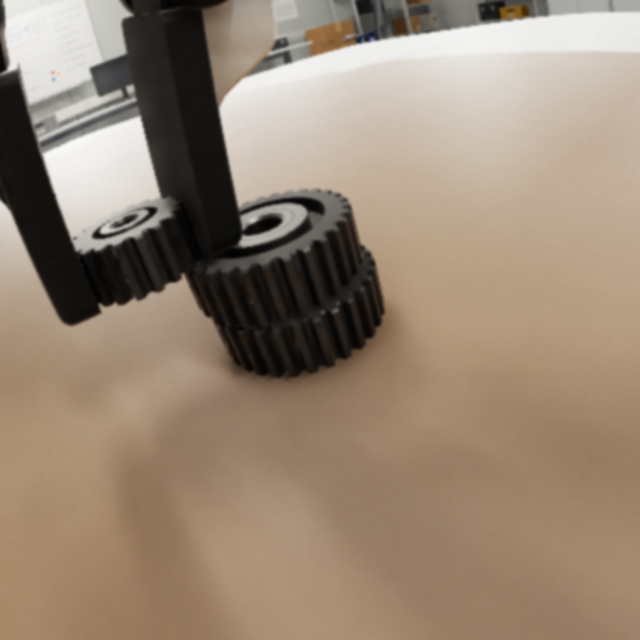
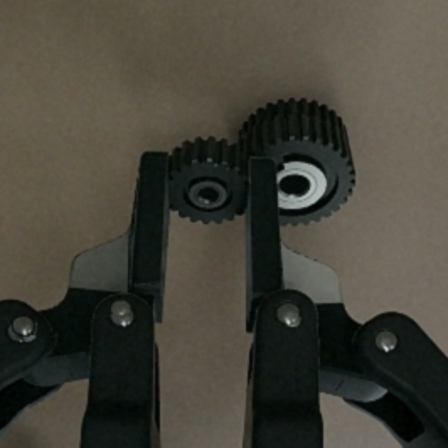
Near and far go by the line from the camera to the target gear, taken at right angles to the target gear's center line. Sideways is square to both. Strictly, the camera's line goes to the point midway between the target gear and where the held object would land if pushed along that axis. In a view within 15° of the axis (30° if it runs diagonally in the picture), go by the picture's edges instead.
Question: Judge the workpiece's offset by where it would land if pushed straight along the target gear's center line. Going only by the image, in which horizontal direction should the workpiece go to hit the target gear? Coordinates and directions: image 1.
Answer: Rightward
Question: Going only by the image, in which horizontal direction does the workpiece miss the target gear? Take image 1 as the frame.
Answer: Leftward
